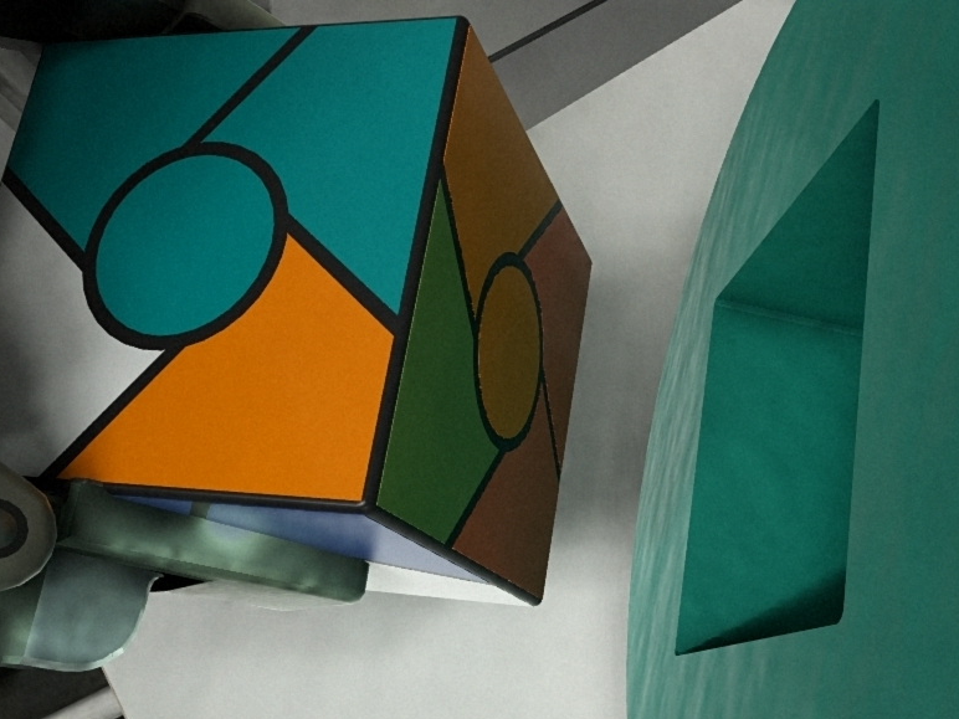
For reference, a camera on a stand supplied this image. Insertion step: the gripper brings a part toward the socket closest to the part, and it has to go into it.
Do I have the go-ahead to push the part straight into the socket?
Not yet. Tilt the part's tail end 8.8° toward the top of the picture and 24.3° toward the viewer, pivoting on its leading end. Move the part 2.0 mm toward the bottom of the picture and 3.2 mm away from the viewer. Then push it straight in.

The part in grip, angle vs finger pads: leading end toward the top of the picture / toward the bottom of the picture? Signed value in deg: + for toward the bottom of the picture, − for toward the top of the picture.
2.2

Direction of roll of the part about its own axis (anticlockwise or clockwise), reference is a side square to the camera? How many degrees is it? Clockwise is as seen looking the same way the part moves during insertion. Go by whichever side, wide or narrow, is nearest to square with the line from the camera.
anticlockwise, 22.4°

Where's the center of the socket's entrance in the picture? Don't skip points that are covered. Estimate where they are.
(761, 418)

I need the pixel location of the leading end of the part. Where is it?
(511, 352)

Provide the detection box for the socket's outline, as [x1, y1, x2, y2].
[674, 93, 880, 656]

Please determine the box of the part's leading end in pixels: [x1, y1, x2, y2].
[369, 8, 594, 608]

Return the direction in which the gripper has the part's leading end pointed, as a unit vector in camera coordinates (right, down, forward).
[0.96, 0.06, -0.26]

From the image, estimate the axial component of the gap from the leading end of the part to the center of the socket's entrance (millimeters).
35.8 mm

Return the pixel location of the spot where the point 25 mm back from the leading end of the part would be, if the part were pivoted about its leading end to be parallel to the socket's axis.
(315, 313)

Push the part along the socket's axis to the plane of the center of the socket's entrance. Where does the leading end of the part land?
(771, 405)
